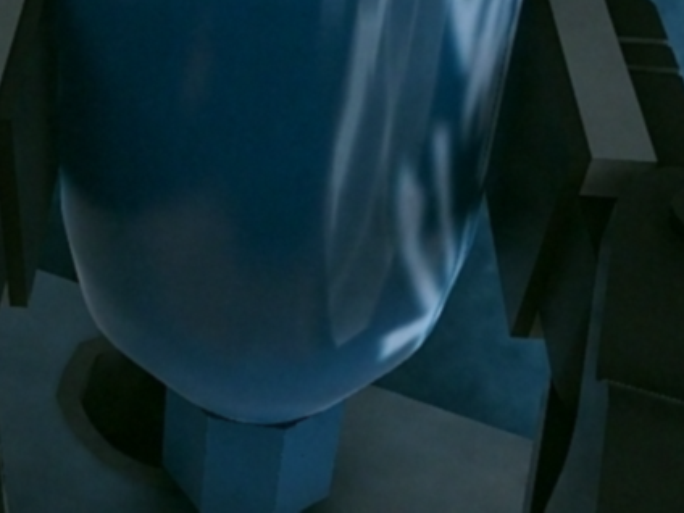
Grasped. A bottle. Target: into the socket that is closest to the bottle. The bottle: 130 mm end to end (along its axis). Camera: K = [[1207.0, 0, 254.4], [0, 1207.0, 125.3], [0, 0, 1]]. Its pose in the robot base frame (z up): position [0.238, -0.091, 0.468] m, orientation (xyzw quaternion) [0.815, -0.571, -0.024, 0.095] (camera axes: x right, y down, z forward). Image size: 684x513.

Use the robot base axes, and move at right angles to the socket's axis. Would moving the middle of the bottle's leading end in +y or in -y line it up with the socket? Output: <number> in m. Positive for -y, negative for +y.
-0.0105

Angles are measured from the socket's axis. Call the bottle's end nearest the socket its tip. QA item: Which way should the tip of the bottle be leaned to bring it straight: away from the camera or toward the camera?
The tip should be leaned 8° toward the camera.

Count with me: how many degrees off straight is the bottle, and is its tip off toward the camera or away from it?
8 degrees, away from the camera.
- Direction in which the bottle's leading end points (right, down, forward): [-0.07, 0.83, 0.55]

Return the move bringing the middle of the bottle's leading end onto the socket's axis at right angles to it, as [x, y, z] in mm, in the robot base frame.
[2.0, 10.5, -8.0]
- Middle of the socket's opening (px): [168, 403]

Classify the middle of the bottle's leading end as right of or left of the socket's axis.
Right
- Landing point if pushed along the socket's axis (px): [243, 470]

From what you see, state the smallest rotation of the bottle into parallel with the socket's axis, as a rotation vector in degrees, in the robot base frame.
[4, 5, -13]
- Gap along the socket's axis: 0.0028 m
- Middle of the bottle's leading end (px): [250, 453]

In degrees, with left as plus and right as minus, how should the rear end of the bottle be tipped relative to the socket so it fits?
-12°

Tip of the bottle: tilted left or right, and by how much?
Right by 12°

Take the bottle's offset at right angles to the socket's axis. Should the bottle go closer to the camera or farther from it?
Farther

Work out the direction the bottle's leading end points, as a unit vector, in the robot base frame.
[-0.88, -0.28, -0.39]
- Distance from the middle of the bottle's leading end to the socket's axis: 0.0133 m
